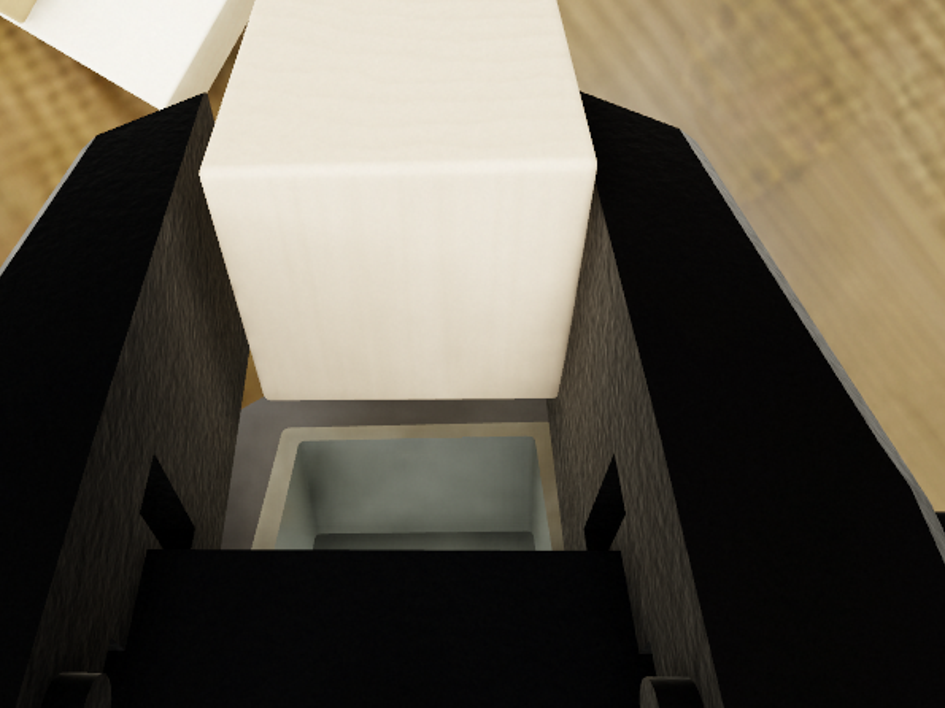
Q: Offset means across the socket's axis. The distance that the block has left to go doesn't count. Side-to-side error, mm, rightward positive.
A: 2.2 mm
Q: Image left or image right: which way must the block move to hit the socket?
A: Image left
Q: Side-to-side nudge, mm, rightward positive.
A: -2.2 mm
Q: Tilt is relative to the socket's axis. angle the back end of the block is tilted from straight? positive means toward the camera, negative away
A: +16°
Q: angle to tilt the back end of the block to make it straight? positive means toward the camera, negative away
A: -16°
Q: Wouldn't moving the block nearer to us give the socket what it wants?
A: Yes
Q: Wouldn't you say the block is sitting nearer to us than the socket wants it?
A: No
